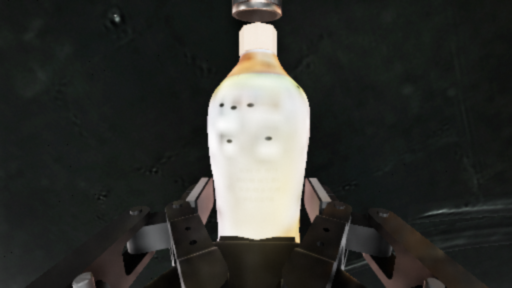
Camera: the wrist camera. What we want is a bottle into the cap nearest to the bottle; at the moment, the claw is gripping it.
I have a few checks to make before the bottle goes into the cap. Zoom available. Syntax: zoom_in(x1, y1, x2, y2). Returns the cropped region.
zoom_in(150, 0, 350, 200)
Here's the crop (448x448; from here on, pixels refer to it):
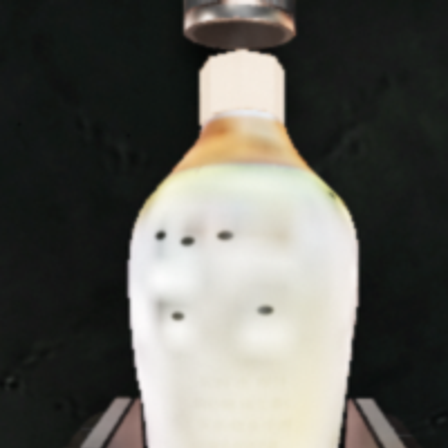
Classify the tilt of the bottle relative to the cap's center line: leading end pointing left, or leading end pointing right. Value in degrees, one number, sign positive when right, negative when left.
-1
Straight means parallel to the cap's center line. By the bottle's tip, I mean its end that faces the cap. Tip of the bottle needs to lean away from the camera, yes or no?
No
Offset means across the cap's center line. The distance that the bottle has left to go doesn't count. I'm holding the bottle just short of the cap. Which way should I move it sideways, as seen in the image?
Left.
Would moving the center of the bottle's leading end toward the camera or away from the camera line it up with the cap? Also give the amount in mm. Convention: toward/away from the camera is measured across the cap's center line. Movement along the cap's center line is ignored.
Unclear from this view: somewhere between 11 mm toward and 1 mm toward. I'd look again from closer, or from another side.
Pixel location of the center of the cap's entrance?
(239, 35)
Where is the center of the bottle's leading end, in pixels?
(242, 71)
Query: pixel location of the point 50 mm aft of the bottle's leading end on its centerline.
(242, 240)
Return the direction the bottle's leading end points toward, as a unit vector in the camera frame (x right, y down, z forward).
[0.00, -1.00, -0.06]
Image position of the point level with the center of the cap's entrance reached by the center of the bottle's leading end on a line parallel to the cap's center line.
(242, 39)
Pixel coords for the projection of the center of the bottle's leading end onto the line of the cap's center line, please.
(238, 68)
